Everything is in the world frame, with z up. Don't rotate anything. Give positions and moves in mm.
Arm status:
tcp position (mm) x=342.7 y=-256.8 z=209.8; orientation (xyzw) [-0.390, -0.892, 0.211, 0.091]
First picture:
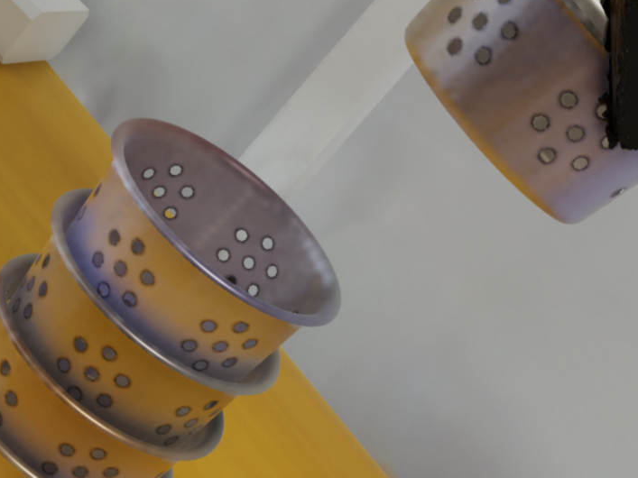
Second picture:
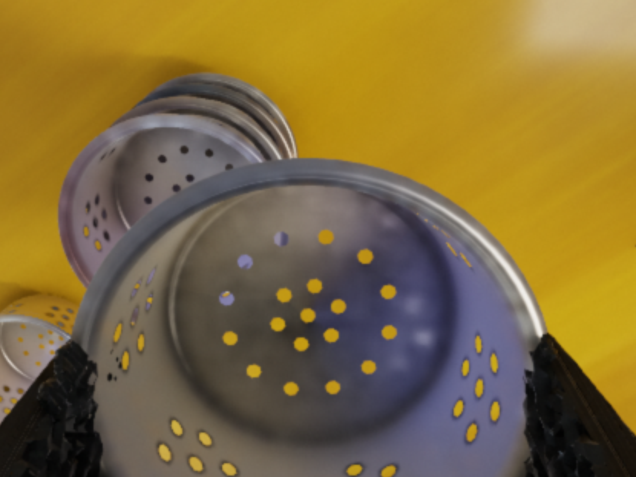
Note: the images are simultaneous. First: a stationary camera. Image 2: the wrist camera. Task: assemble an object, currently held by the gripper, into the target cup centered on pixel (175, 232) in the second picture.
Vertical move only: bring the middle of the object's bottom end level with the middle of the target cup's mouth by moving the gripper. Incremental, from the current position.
x=0.0 y=0.0 z=-69.3
